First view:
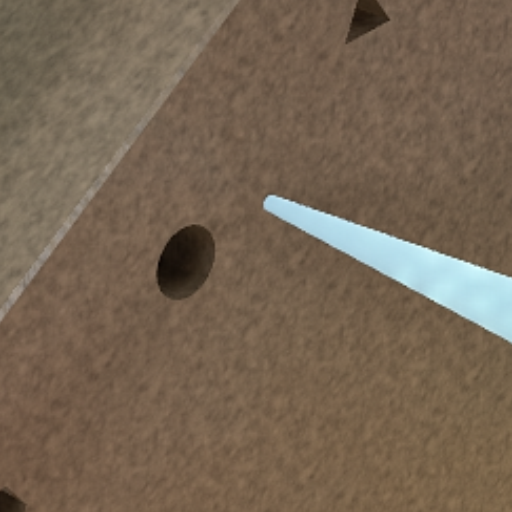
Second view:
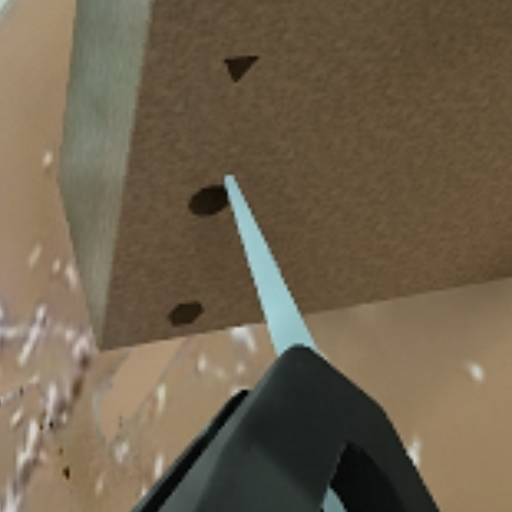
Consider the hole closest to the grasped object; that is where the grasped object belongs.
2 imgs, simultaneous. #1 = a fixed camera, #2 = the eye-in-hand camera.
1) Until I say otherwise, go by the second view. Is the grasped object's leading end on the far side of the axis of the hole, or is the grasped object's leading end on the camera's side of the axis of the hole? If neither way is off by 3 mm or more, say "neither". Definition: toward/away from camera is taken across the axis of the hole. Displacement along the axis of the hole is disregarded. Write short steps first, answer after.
The second view: leading end at [228, 178], hole at [209, 201]
The first view: leading end at [269, 202], hole at [186, 262]
Let g be the gap along the axis, d the offset away from the second view's camera, and s the offset to the right in the second view
s ≈ 3.7 mm
In the second view it looks -2.0 mm out along the axis: 0.79 g + 0.61 d - 0.01 s = -2.0
In the first view it looks -7.5 mm across the axis (down is positive): 0.99 d - 0.11 s = -7.5
Solving: g = 3.0 mm, d = -7.2 mm
Answer: camera's side
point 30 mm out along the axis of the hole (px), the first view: [457, 390]
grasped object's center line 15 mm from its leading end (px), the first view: [402, 261]
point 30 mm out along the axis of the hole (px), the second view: [275, 379]
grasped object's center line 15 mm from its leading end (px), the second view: [261, 263]
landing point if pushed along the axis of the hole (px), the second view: [222, 162]
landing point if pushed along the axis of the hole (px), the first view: [244, 191]
